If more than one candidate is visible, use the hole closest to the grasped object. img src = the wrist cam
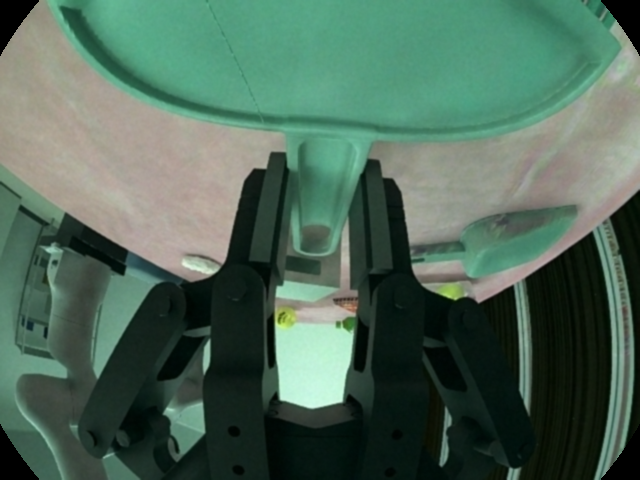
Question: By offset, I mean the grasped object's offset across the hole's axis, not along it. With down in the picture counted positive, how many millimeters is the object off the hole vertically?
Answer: -3 mm

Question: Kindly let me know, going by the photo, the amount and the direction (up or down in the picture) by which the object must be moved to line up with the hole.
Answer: Down, 3 mm

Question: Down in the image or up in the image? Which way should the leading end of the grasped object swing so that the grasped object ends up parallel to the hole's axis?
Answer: up

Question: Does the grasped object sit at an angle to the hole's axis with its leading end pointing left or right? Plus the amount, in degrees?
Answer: right, 15.2°

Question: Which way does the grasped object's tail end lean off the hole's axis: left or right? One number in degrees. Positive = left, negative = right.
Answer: 15.2

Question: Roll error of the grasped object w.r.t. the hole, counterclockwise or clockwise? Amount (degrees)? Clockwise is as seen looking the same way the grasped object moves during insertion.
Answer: counterclockwise, 1.2°

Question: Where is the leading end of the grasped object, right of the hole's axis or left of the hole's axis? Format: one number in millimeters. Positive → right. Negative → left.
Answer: 0

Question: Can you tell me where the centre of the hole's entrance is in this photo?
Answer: (303, 265)

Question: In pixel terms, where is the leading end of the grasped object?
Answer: (314, 248)

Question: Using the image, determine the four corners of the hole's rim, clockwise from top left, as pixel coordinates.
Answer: (286, 254), (321, 260), (320, 275), (284, 270)

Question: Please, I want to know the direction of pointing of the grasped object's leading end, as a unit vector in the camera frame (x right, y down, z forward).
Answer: [-0.07, 0.42, 0.91]

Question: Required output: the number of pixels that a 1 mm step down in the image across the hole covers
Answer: 1.6

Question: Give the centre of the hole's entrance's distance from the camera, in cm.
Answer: 15.1 cm

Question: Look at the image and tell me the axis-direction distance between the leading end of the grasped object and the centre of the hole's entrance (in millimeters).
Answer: 20 mm

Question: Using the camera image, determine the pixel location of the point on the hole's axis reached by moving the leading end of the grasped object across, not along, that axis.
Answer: (313, 254)

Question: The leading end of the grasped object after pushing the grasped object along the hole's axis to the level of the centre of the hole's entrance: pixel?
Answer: (303, 260)
